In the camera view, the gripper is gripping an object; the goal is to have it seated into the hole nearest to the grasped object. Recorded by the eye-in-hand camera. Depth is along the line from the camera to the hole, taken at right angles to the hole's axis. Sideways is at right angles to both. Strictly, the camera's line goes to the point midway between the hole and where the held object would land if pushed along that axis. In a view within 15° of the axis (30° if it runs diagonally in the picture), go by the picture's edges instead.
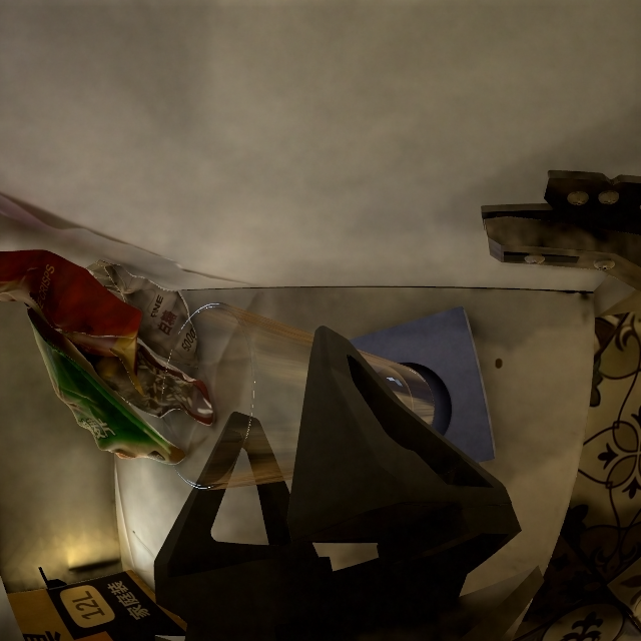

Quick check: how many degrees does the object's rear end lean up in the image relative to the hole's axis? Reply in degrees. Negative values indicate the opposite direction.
8
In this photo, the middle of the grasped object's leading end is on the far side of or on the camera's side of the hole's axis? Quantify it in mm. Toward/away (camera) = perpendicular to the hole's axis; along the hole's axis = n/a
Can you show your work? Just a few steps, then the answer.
Leading end at [392, 410], hole at [404, 409]
Gap along the axis ≈ 5.5 mm
Pushed straight in, it lands at [395, 409]
Its miss has a component of 8.7 px away from the camera
Scale that way ≈ 1.57 px/mm
Offset = 8.7 / 1.57 = 5.5 mm
=> 5.5 mm to the far side
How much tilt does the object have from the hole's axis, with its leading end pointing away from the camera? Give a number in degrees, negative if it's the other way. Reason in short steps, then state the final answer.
Leading end at [392, 410]
50 mm back along its center line: [343, 407]
If it were straight, that would be at [358, 419]
The difference has a component of 12.1 px away from the camera
At about 1.94 px/mm, that's 12.1 / 1.94 = 6.2 mm
Its rear end leans asin(6.2 / 50) = 7° that way, so its leading end points towards the camera
=> -7
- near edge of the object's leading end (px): [433, 395]
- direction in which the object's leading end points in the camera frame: [0.64, 0.24, 0.73]
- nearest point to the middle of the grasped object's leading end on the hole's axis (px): [402, 410]
